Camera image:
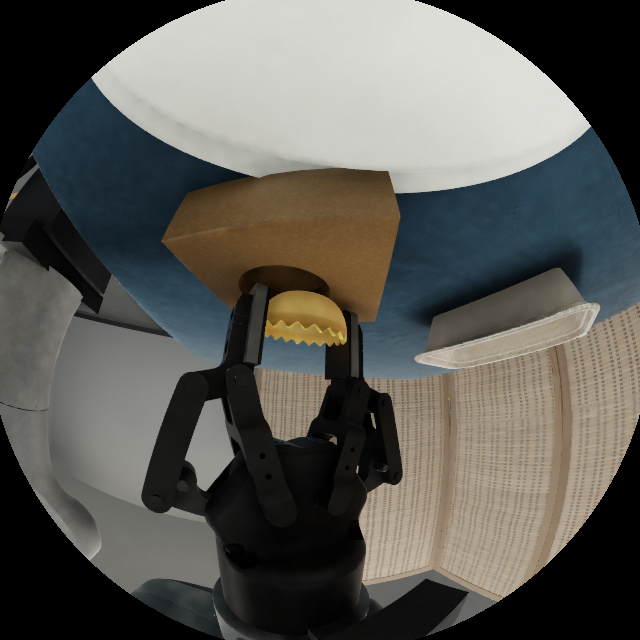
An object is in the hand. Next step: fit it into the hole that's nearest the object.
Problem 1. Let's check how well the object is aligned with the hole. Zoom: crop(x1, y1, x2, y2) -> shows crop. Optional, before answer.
crop(200, 180, 400, 380)
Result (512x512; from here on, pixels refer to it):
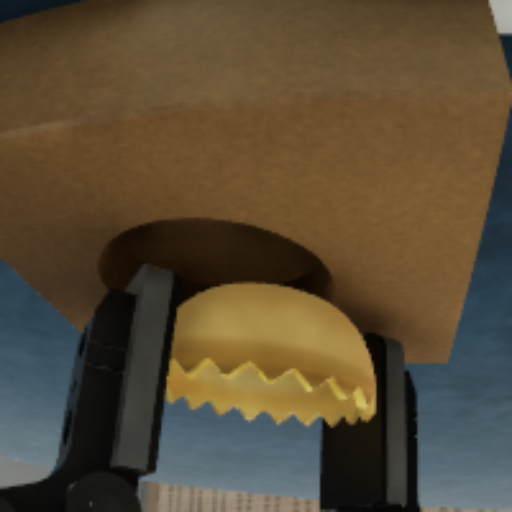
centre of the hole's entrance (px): x=215, y=286
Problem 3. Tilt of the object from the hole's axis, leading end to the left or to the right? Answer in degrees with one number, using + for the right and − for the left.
3
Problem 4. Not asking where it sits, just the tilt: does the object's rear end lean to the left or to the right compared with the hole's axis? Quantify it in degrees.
3° left
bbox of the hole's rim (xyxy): [98, 217, 334, 333]
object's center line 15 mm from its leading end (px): x=261, y=373
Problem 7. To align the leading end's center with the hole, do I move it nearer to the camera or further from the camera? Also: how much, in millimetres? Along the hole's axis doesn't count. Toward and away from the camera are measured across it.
2 mm nearer
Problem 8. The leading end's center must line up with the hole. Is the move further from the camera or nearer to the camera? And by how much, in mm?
2 mm nearer
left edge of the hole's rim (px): x=99, y=275
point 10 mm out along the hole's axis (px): x=209, y=330
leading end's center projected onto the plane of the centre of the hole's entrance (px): x=271, y=295
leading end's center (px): x=270, y=304
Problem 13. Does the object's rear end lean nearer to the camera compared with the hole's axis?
no
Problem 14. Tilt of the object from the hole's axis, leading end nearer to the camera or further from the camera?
nearer
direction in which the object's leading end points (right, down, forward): [0.11, -0.96, 0.26]
